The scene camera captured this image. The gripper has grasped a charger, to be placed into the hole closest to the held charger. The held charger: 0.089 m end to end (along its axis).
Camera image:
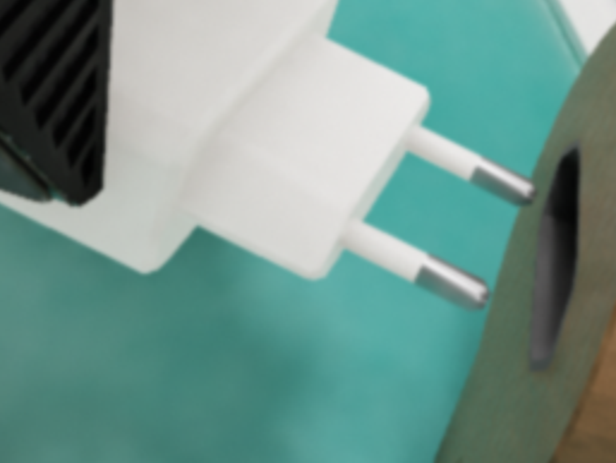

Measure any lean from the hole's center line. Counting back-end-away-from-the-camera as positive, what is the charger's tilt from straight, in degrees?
9.6 degrees
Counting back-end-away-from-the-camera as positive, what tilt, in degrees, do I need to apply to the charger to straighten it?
-9.6 degrees
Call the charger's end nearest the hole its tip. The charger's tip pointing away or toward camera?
toward
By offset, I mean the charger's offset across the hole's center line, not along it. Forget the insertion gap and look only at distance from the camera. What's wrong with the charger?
Too far from the camera.
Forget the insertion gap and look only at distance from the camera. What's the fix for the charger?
Move it toward the camera.
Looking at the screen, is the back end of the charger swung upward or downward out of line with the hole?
upward
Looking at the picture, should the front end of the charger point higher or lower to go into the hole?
higher
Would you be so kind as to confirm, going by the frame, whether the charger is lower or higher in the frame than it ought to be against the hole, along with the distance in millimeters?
Lower, 2 mm
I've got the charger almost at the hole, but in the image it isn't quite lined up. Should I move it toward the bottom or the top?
top
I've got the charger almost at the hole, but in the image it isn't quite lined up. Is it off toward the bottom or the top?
bottom
